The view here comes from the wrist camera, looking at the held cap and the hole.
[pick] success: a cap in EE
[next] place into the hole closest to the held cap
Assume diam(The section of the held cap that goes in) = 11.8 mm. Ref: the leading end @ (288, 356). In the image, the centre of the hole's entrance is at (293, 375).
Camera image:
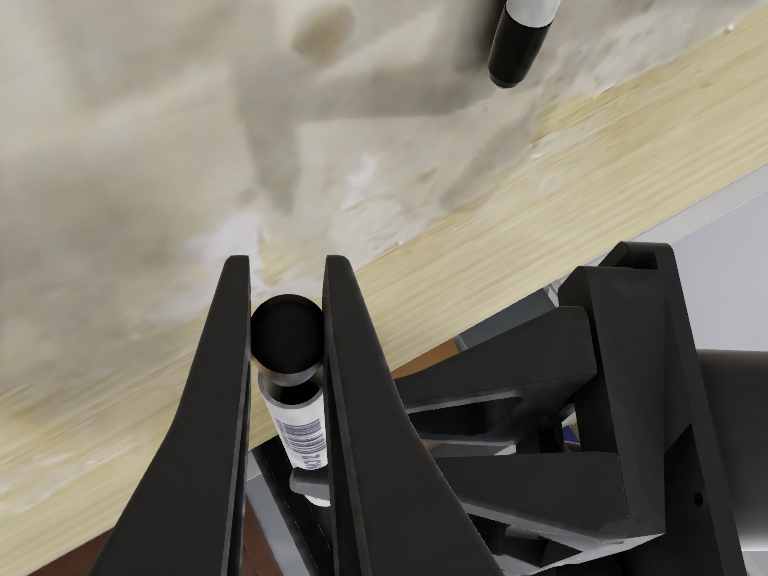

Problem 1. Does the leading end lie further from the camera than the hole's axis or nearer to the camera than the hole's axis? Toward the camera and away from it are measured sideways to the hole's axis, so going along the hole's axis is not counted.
Further
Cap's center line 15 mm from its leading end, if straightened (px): (279, 325)
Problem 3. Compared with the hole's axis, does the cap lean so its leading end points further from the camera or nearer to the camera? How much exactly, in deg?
13° further
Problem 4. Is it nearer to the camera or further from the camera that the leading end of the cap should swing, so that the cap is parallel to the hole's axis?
Nearer
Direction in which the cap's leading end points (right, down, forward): [-0.11, 0.24, 0.96]
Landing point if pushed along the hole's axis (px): (292, 367)
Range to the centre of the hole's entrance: 16.4 cm
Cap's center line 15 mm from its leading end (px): (288, 342)
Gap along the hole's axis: 6.5 mm
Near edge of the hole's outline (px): (301, 403)
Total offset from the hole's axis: 1.6 mm
